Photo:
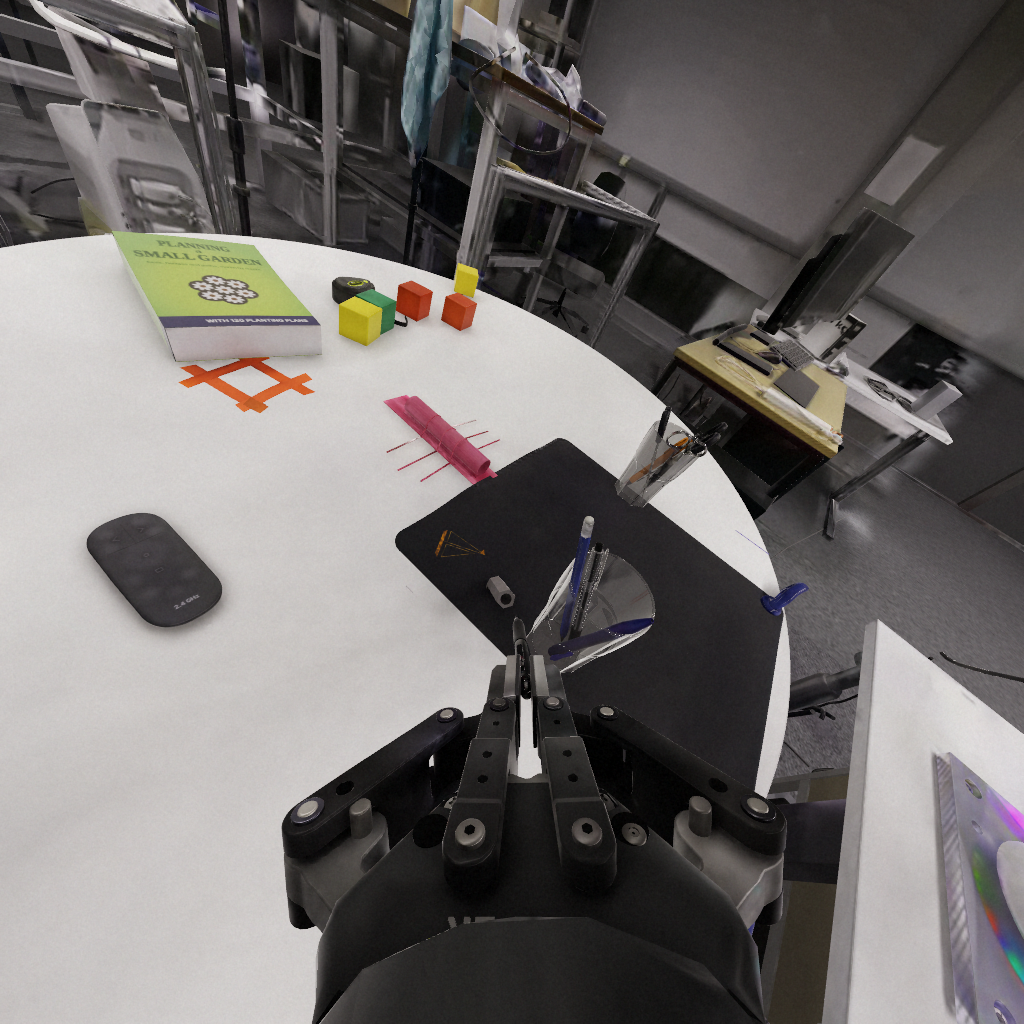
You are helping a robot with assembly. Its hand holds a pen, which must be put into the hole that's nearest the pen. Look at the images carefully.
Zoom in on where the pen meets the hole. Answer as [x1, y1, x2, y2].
[460, 550, 560, 650]
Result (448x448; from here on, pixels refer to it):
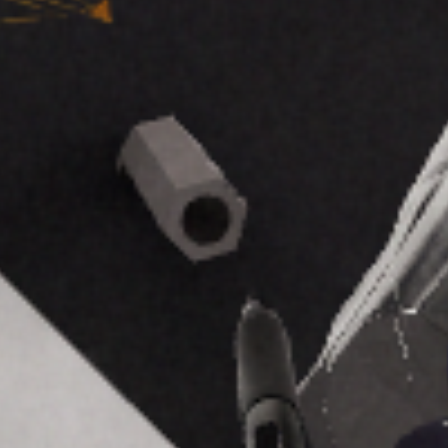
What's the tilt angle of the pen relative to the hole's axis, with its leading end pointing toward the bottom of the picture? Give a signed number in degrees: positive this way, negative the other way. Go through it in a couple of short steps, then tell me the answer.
Leading end at (255, 294)
50 mm back along its center line: (267, 384)
If it were straight, that would be at (327, 400)
The difference has a component of 18.8 px toward the top of the picture
At about 6.43 px/mm, that's 18.8 / 6.43 = 2.9 mm
Its back end leans asin(2.9 / 50) = 3° that way, so its leading end points toward the bottom of the picture
Final answer: +3
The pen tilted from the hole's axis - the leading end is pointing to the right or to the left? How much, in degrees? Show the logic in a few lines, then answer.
Leading end at (255, 294)
50 mm back along its center line: (267, 384)
If it were straight, that would be at (327, 400)
The difference has a component of 59.4 px to the left
At about 6.39 px/mm, that's 59.4 / 6.39 = 9.3 mm
Its back end leans asin(9.3 / 50) = 11° that way, so its leading end points to the right
Final answer: Right, 11 degrees
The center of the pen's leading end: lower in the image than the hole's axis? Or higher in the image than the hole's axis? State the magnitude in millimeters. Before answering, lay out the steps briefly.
Leading end at (255, 294), hole at (206, 219)
Gap along the axis ≈ 40.2 mm
Pushed straight in, it lands at (212, 231)
Its miss has a component of 12.2 px toward the bottom of the picture
Scale that way ≈ 4.8 px/mm
Offset = 12.2 / 4.8 = 2.5 mm
Final answer: Lower, 2.5 mm
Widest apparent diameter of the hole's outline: 52 px
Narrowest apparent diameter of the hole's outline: 48 px
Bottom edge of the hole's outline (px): (206, 245)
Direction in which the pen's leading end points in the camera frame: [-0.02, 0.01, 1.00]
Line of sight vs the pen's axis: 15 degrees
